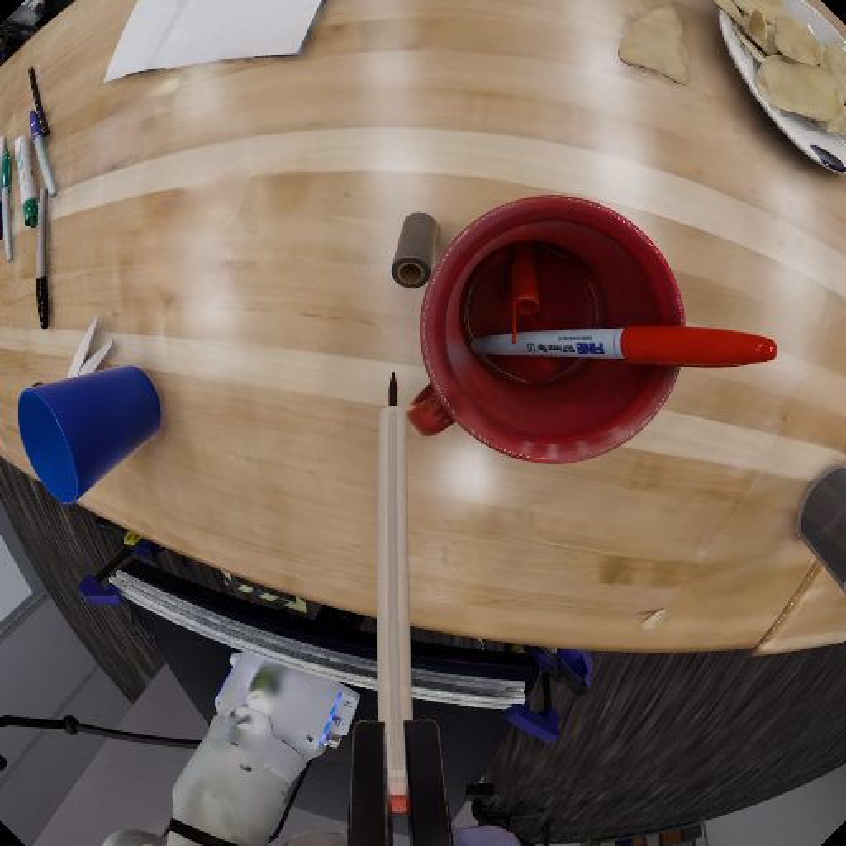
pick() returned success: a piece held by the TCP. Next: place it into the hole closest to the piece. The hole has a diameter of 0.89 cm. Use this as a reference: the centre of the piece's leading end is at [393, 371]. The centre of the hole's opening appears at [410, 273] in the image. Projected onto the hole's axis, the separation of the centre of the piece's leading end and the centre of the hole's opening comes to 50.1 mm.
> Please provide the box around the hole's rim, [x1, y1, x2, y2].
[399, 264, 421, 281]

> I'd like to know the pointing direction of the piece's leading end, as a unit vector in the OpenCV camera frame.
[-0.03, -0.86, 0.51]

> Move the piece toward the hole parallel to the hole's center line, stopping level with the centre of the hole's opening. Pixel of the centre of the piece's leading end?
[410, 277]

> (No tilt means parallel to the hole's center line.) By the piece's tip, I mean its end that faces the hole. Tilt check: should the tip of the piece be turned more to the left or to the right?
right

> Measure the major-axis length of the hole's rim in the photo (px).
22 px

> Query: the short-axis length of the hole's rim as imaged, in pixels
17 px

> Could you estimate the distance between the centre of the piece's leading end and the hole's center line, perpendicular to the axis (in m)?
0.0020 m

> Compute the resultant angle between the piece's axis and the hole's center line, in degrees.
7.1°
